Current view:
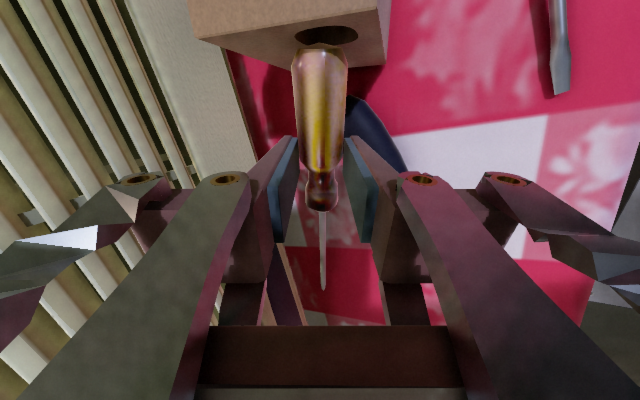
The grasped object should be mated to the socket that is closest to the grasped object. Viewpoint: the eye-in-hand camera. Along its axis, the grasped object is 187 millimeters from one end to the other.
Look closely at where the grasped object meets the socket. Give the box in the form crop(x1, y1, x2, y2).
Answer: crop(170, 0, 470, 300)
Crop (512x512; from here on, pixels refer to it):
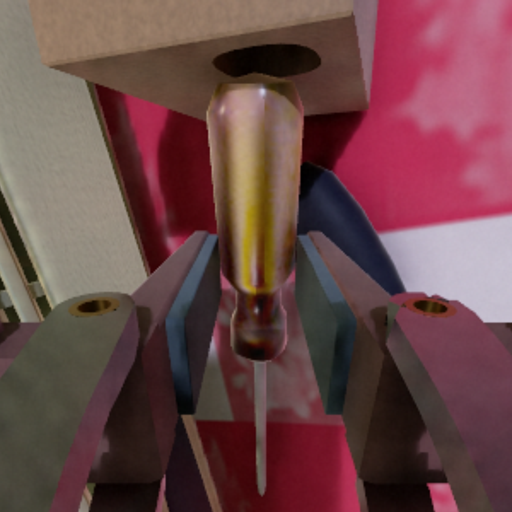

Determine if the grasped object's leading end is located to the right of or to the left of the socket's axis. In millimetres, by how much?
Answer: 3 mm left

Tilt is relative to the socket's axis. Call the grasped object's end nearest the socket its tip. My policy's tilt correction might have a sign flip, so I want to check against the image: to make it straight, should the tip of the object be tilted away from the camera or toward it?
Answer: The tip should be tilted away from the camera.

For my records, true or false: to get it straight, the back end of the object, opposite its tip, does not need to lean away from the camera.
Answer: True

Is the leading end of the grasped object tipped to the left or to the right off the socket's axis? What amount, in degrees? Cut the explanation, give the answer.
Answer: 1° right

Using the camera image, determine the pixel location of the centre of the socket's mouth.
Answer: (267, 64)

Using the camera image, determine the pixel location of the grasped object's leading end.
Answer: (255, 72)

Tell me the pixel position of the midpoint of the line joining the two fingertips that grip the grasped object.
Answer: (258, 267)

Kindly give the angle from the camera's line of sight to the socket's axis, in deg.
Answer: 76

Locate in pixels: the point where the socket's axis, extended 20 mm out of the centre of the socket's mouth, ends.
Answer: (268, 162)

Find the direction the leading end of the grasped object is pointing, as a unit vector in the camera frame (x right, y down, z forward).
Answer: [-0.02, -0.79, -0.61]

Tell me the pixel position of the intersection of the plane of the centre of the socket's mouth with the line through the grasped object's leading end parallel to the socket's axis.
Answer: (255, 66)
